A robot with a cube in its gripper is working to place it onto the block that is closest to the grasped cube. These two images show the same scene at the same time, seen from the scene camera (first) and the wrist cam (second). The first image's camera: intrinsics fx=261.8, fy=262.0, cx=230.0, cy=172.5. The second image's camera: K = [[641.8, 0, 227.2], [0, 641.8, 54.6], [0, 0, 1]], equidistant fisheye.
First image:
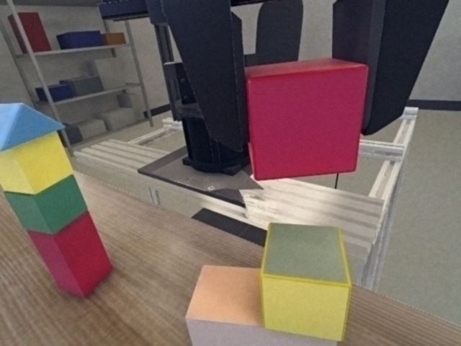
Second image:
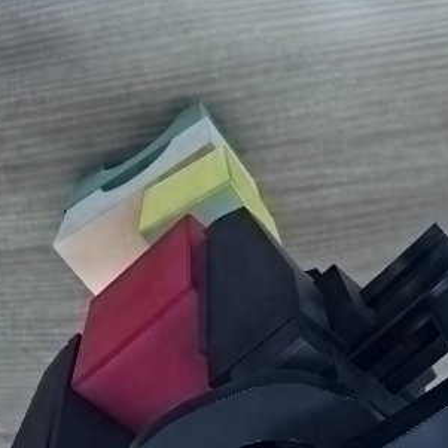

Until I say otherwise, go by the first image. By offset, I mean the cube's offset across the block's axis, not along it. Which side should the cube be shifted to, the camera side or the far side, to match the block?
The camera side, 8.4 mm.

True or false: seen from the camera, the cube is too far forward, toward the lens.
False

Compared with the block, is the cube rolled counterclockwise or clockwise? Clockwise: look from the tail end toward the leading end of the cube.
counterclockwise

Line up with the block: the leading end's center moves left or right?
right

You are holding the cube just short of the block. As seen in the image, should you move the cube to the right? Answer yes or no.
Yes
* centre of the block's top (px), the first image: x=303, y=248
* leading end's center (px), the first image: x=294, y=158
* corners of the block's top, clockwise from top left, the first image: x=268, y=221, x=340, y=225, x=353, y=286, x=258, y=275
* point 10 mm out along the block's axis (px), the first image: x=304, y=227
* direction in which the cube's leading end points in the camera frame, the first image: [0.11, 0.88, 0.45]
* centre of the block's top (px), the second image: x=213, y=250
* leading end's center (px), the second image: x=186, y=298
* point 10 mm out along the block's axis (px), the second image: x=216, y=268
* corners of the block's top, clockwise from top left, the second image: x=134, y=233, x=232, y=177, x=290, y=264, x=196, y=315
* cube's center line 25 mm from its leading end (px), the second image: x=188, y=370
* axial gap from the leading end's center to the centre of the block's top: 33.1 mm
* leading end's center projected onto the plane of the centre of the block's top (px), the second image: x=184, y=232
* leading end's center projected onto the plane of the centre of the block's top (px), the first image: x=293, y=232
